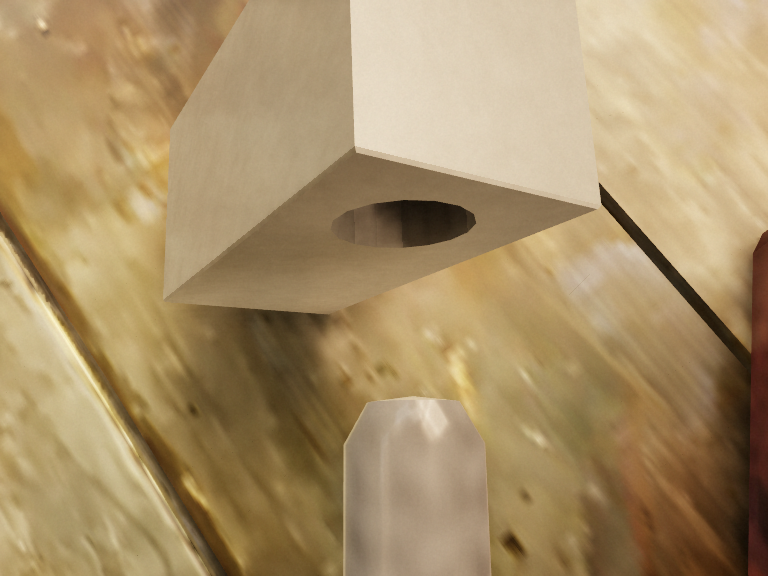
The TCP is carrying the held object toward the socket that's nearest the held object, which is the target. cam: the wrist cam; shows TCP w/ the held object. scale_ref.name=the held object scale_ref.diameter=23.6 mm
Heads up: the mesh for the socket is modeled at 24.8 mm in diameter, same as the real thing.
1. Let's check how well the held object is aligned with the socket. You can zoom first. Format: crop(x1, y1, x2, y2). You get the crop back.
crop(200, 90, 670, 560)
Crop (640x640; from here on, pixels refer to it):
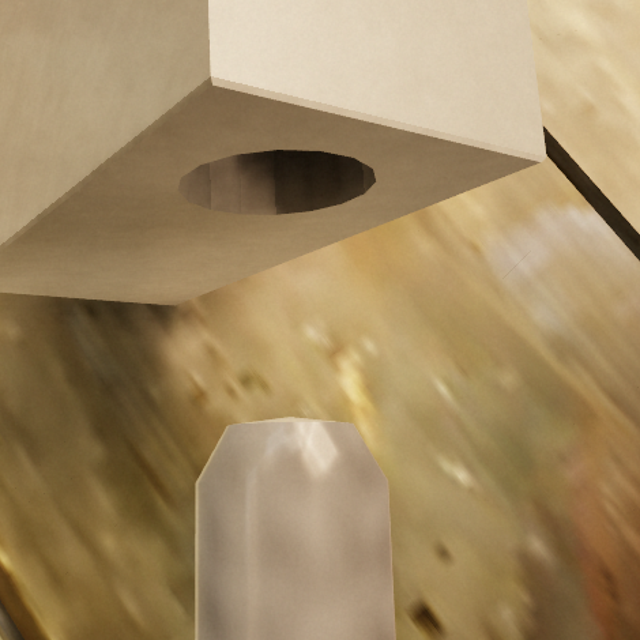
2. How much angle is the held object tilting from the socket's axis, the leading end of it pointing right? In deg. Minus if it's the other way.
+1
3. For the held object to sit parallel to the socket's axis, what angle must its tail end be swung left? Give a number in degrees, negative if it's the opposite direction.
-1
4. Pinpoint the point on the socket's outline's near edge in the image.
[274, 149]
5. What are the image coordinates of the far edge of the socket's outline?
[278, 214]
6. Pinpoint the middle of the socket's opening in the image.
[276, 186]
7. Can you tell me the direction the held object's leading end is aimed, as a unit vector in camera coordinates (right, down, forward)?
[-0.01, -0.97, 0.22]
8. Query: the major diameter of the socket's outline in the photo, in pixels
197 px
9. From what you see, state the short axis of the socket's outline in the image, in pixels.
63 px
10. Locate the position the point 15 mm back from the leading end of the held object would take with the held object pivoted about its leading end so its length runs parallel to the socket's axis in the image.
[296, 540]
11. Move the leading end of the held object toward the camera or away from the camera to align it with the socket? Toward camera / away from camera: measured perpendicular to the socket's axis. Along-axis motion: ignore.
toward
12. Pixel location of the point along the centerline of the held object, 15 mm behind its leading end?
[293, 540]
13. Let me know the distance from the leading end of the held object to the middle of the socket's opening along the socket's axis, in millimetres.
28.6 mm
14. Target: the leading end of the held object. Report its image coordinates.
[290, 417]
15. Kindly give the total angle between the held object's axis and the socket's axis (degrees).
1 deg
